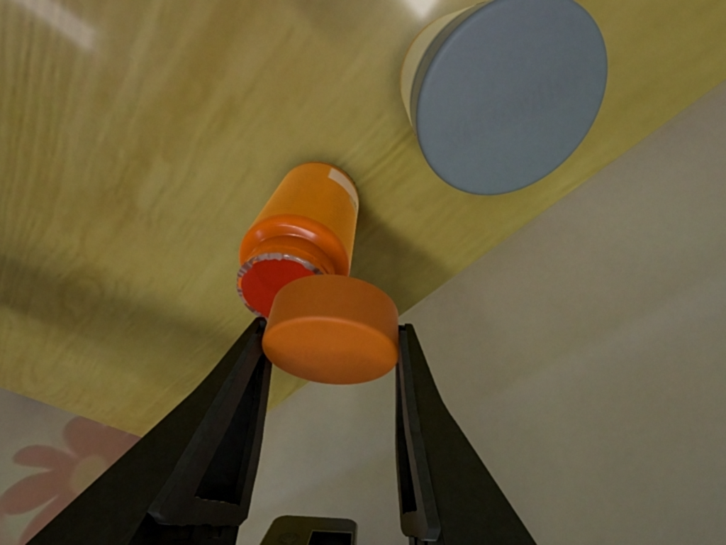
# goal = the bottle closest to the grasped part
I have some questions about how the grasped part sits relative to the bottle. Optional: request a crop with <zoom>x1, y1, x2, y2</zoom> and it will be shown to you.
<zoom>190, 170, 490, 470</zoom>
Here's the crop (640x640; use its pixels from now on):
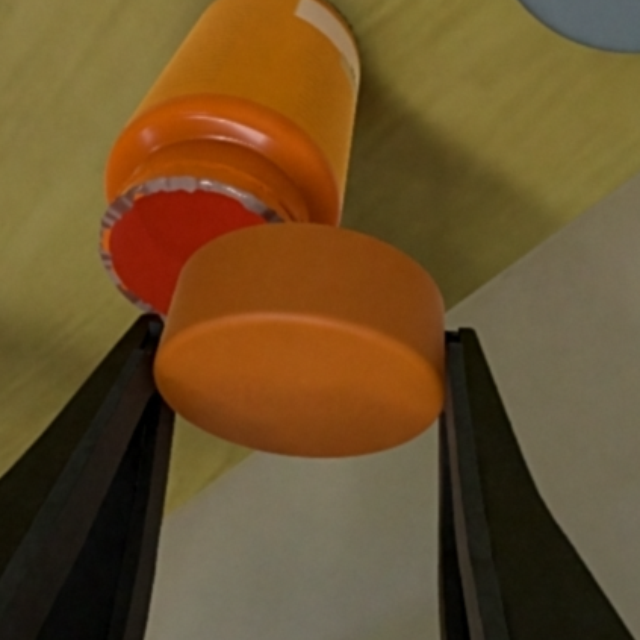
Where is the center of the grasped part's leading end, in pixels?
(311, 310)
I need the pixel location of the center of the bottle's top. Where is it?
(200, 264)
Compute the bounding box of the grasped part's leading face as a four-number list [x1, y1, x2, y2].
[178, 221, 444, 377]
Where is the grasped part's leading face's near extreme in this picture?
(345, 227)
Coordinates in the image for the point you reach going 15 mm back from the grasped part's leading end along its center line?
(301, 381)
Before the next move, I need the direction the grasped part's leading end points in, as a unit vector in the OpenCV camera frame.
[0.06, -0.73, 0.68]
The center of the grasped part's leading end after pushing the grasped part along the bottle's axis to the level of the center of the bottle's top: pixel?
(315, 283)
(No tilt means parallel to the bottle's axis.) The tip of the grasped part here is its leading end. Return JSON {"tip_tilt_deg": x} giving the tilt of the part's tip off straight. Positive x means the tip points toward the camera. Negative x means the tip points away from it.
{"tip_tilt_deg": 10}
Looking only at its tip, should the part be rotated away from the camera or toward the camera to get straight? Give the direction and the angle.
Away from the camera, 10°
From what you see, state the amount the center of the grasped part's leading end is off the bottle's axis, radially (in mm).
23 mm
